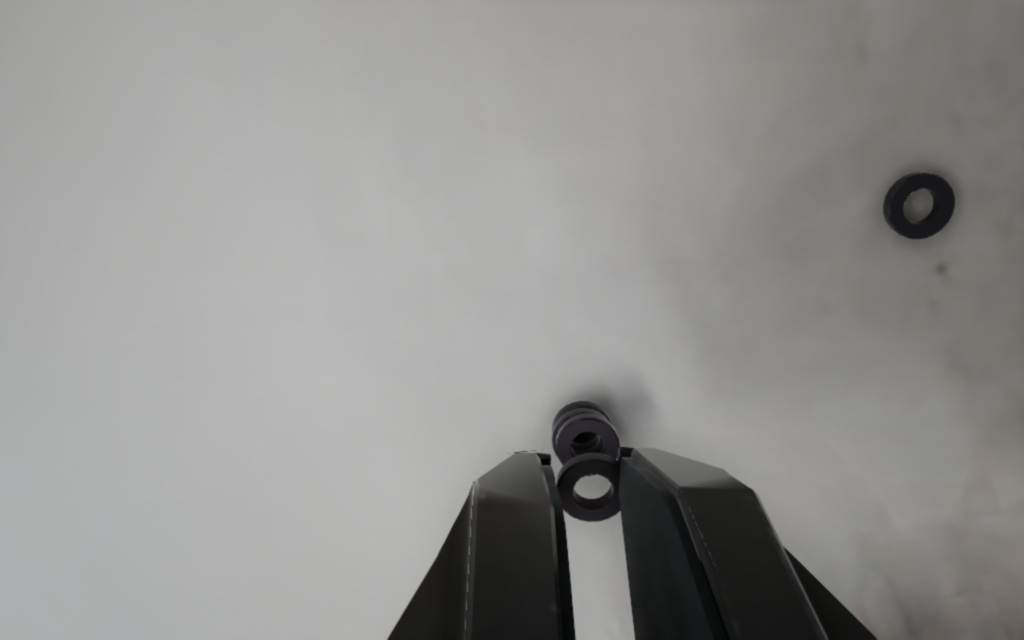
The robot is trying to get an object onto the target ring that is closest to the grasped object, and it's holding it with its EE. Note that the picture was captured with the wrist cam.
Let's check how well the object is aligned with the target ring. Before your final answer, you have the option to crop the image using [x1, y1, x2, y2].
[490, 330, 710, 550]
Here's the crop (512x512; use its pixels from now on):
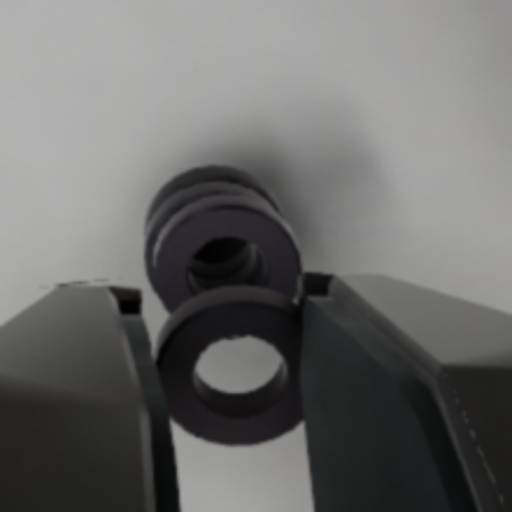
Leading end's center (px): [237, 355]
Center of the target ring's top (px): [228, 274]
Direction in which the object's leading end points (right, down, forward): [0.01, -0.37, 0.93]
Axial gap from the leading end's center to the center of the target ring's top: 15.5 mm
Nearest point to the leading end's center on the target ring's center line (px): [248, 393]
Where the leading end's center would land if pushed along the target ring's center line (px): [217, 240]
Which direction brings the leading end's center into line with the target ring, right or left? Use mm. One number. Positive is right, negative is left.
+0.3
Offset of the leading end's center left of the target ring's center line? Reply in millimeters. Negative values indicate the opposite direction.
+0.3
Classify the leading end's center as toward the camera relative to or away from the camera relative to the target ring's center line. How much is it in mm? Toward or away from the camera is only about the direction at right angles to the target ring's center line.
Toward, 2.5 mm
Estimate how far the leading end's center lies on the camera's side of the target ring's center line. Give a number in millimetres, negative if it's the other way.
+2.5
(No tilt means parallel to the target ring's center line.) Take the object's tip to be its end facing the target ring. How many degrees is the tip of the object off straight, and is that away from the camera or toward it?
5°, toward the camera
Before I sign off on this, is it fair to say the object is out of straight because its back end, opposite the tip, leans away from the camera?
Yes
